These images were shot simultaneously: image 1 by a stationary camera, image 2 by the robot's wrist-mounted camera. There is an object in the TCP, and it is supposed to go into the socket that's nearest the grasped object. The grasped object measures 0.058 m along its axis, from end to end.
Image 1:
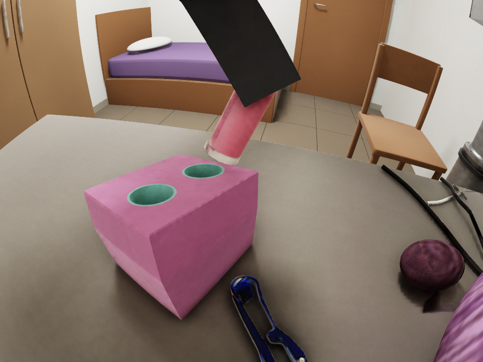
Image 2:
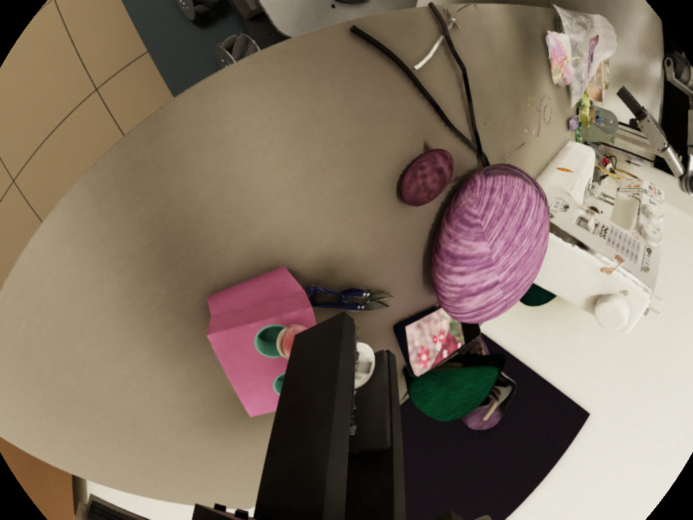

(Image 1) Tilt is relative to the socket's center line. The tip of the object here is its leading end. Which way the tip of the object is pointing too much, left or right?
It points too much to the left.

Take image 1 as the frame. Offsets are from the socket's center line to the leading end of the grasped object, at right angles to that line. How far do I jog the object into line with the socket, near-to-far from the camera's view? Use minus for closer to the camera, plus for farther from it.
+4.7 mm

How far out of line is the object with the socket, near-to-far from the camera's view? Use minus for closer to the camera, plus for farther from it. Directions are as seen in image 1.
-4.7 mm

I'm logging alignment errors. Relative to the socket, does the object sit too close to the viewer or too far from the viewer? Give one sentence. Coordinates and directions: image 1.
It sits too close to the viewer.

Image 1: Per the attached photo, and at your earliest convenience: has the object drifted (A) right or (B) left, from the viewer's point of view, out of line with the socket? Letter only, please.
A

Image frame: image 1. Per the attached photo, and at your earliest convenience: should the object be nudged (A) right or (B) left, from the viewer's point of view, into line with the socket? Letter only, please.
B

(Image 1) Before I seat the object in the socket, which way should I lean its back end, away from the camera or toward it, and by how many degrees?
Away from the camera, by 7 degrees.

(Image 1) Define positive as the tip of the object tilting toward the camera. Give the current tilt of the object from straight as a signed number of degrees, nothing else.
-7

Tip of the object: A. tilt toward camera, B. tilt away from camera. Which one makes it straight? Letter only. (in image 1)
A
